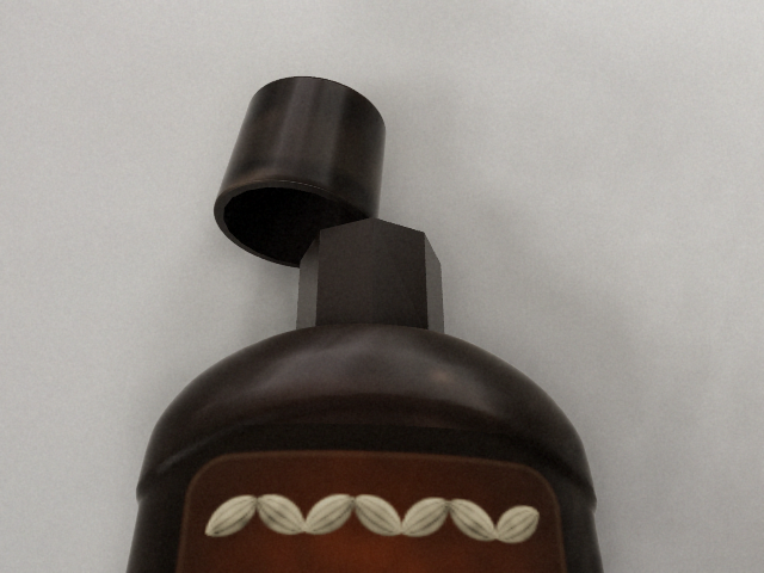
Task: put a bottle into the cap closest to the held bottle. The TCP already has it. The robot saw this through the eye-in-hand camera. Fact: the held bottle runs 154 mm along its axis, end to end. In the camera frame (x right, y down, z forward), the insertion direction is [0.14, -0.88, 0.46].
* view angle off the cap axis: 60°
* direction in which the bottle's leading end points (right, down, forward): [0.00, -0.82, 0.58]

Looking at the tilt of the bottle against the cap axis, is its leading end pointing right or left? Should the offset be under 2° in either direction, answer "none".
left

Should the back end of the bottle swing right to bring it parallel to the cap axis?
no

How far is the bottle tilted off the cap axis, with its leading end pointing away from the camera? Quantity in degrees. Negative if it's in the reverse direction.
9

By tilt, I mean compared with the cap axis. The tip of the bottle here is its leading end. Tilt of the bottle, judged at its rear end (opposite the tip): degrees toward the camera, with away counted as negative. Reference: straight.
9°

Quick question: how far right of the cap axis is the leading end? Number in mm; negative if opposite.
15.2

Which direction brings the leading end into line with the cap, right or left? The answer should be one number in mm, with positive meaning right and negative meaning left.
-15.2
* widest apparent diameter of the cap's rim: 144 px
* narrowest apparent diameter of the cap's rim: 72 px
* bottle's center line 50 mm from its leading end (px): [368, 522]
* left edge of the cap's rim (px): [223, 214]
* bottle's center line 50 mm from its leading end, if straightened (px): [326, 531]
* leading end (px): [370, 262]
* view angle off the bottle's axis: 53°
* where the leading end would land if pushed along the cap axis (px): [374, 238]
